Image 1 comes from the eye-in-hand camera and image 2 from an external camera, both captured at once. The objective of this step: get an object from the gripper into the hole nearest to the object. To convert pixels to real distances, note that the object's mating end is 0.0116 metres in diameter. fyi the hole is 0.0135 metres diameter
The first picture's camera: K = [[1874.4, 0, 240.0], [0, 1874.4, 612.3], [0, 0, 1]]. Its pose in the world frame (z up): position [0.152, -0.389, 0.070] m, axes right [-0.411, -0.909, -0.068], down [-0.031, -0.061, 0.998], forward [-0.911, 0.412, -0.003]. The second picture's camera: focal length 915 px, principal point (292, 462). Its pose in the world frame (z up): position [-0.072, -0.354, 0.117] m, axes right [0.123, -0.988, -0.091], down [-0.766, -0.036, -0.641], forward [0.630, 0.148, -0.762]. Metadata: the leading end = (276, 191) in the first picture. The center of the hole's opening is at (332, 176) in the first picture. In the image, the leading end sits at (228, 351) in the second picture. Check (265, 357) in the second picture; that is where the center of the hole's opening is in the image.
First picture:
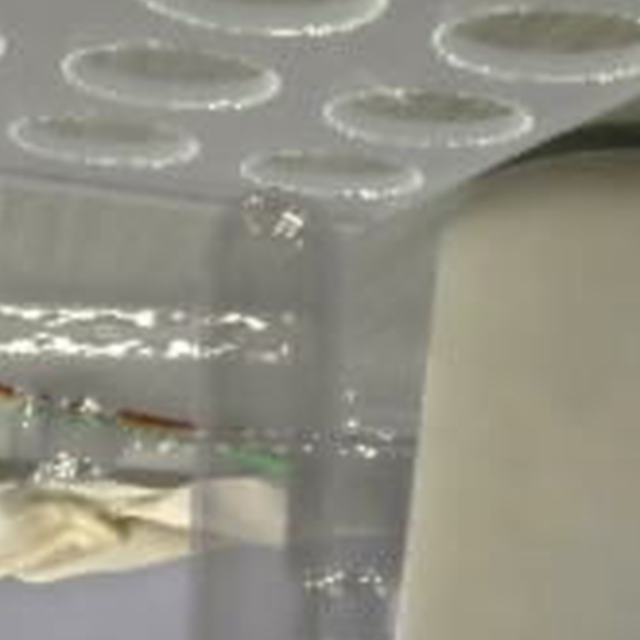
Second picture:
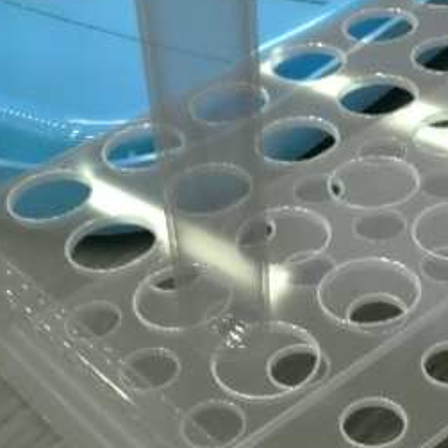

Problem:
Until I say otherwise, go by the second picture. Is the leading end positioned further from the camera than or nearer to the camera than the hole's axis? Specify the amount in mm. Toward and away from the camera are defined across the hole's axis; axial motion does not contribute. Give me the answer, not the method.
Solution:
further, 1.2 mm

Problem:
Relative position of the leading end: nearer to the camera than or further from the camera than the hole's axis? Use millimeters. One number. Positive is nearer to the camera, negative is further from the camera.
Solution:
-1.2

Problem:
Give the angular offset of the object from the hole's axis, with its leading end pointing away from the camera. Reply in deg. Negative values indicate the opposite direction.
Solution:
-3

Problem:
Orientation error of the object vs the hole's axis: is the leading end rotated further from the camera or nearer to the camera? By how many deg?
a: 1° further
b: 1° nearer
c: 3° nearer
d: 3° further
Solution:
c

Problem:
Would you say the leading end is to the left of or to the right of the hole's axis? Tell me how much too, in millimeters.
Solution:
left, 4.6 mm

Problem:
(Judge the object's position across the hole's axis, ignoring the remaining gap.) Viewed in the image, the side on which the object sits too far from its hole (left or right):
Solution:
Left

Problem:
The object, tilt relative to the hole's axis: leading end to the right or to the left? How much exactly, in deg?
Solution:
left, 4°

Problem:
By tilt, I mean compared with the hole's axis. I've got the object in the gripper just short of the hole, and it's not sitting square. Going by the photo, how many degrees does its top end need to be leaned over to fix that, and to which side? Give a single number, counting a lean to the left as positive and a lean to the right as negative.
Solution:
4°
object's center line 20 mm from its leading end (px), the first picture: (267, 436)
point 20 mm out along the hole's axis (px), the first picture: (315, 427)
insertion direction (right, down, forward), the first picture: [0.07, -1.00, 0.00]
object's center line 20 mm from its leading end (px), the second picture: (216, 217)
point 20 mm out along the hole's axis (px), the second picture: (245, 231)
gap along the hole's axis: 1.0 mm
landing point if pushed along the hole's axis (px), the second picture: (229, 357)
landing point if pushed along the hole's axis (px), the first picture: (277, 178)
